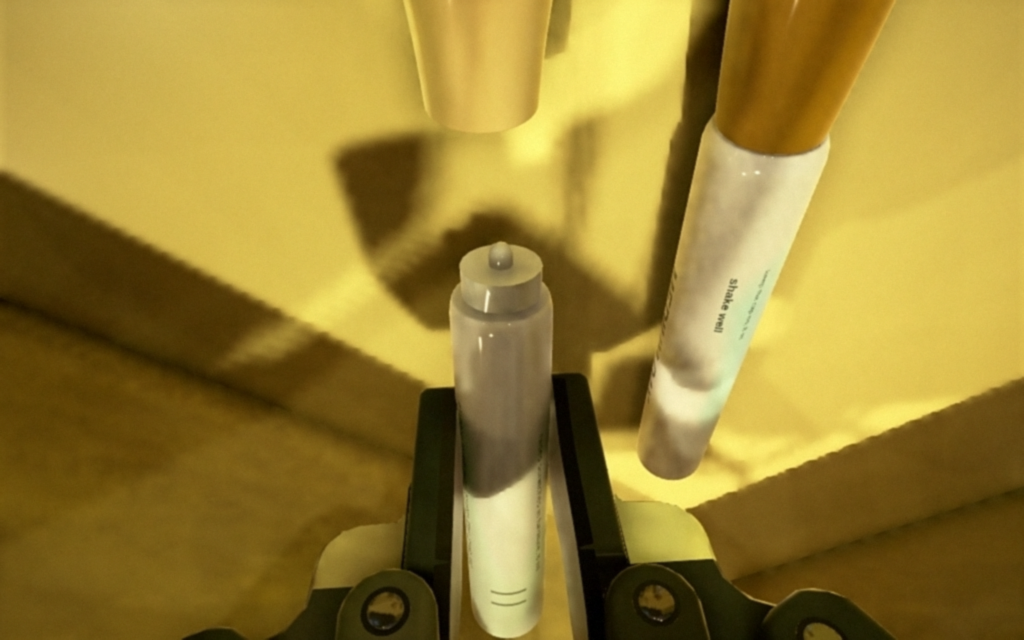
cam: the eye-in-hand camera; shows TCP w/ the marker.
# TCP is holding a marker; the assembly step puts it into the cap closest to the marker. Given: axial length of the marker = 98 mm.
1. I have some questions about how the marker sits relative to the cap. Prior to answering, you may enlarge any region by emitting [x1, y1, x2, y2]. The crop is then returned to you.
[230, 0, 800, 570]
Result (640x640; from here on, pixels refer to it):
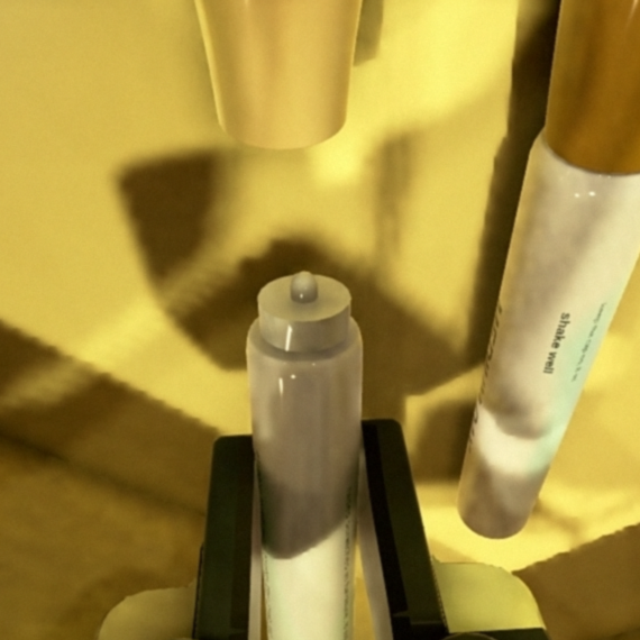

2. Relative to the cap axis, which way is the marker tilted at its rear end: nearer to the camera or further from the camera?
Nearer

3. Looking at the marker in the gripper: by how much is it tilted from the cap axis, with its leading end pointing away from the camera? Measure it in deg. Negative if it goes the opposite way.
13

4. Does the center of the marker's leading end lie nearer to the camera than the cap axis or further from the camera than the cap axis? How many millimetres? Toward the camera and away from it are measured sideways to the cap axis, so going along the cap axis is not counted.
Nearer, 5.4 mm

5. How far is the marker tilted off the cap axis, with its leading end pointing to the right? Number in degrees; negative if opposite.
0

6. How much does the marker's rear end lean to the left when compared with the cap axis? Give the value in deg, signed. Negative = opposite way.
0
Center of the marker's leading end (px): [303, 272]
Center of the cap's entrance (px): [282, 116]
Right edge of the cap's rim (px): [340, 115]
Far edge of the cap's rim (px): [282, 88]
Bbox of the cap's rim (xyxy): [225, 89, 339, 147]
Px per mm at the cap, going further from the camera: 4.5
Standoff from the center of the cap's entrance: 18.8 mm
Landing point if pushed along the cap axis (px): [302, 141]
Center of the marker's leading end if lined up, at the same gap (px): [287, 246]
